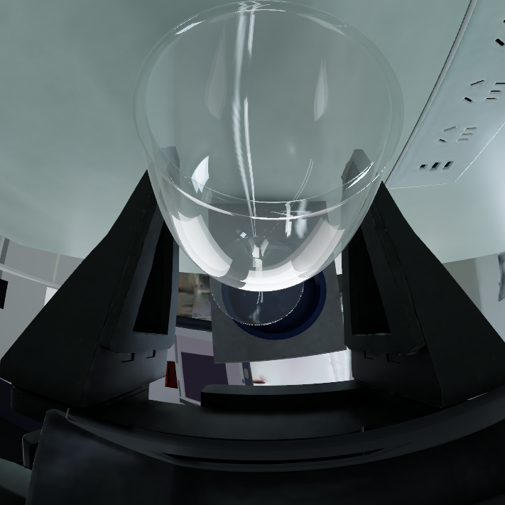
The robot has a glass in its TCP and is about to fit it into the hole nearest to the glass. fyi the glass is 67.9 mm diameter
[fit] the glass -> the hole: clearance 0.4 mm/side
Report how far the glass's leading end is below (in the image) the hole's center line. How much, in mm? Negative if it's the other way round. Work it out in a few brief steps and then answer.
Leading end at [256, 280], hole at [275, 289]
Gap along the axis ≈ 4.0 mm
Pushed straight in, it lands at [256, 281]
Its miss has a component of 7.5 px toward the top of the picture
Scale that way ≈ 1.29 px/mm
Offset = 7.5 / 1.29 = 5.8 mm
=> -5.8
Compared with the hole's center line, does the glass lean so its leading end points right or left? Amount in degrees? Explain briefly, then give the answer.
Leading end at [256, 280]
50 mm back along its center line: [257, 267]
If it were straight, that would be at [266, 270]
The difference has a component of 8.5 px left
At about 1.68 px/mm, that's 8.5 / 1.68 = 5.1 mm
Its rear end leans asin(5.1 / 50) = 6° that way, so its leading end points right
=> Right, 6°
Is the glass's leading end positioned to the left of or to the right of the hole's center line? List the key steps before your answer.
Leading end at [256, 280], hole at [275, 289]
Gap along the axis ≈ 4.0 mm
Pushed straight in, it lands at [256, 281]
Its miss has a component of 18.9 px left
Scale that way ≈ 1.35 px/mm
Offset = 18.9 / 1.35 = 14.0 mm
=> Left
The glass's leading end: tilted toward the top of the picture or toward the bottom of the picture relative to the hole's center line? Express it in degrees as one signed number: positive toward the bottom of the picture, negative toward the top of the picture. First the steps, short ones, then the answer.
Leading end at [256, 280]
50 mm back along its center line: [257, 267]
If it were straight, that would be at [266, 270]
The difference has a component of 2.2 px toward the top of the picture
At about 1.61 px/mm, that's 2.2 / 1.61 = 1.4 mm
Its rear end leans asin(1.4 / 50) = 2° that way, so its leading end points toward the bottom of the picture
=> 2
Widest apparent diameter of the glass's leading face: 94 px
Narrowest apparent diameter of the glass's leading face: 88 px
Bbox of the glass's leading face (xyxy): [210, 237, 303, 325]
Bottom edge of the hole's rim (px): [275, 333]
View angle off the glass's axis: 9°
